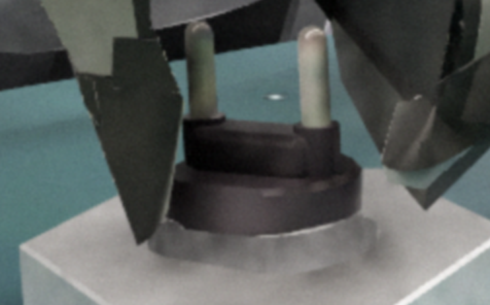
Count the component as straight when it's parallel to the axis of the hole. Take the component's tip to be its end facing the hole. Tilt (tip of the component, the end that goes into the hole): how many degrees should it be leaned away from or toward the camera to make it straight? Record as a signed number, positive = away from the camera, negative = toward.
4°

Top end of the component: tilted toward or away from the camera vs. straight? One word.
away

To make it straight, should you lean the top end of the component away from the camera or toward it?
toward
